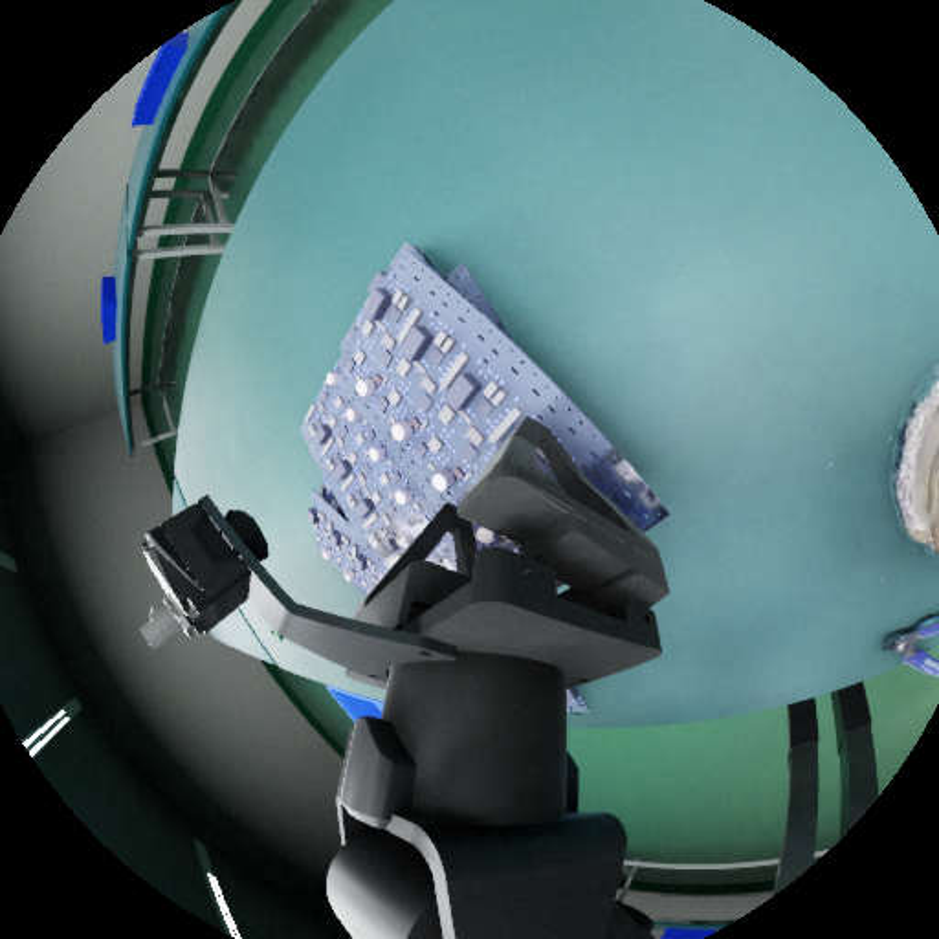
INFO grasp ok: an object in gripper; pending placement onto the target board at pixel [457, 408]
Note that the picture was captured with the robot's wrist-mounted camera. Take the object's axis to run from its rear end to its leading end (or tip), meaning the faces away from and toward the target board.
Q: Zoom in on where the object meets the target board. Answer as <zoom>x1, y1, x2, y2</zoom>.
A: <zoom>270, 160, 810, 700</zoom>
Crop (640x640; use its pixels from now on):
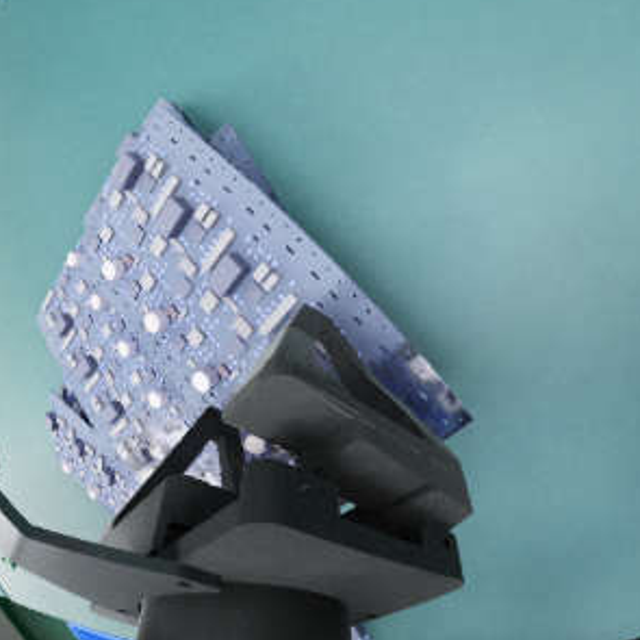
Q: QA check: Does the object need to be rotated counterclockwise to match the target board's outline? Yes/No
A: No
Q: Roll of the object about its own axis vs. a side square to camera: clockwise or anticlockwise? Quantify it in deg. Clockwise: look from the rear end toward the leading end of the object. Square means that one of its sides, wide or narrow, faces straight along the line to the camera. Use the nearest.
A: Anticlockwise, 25 degrees
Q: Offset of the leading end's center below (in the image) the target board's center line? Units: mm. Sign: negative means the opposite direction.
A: 13
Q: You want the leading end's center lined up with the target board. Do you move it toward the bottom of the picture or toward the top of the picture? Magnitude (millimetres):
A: Up, 13 mm
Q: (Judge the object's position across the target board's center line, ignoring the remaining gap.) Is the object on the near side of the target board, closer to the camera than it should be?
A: Yes
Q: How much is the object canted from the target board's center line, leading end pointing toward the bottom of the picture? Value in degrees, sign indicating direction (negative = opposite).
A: 2
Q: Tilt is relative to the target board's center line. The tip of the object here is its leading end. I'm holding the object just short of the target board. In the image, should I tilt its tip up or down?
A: Up
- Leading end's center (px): [233, 321]
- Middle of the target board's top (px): [222, 294]
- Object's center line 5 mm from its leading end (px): [227, 323]
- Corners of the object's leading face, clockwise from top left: [162, 106], [473, 418], [300, 528], [81, 264]
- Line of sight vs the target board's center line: 36 degrees
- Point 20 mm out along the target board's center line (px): [198, 302]
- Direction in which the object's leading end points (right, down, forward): [0.54, -0.30, 0.79]
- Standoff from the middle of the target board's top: 17 mm
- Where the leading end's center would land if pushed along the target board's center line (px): [253, 312]
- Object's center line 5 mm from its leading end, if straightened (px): [227, 323]
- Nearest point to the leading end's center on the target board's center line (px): [201, 301]
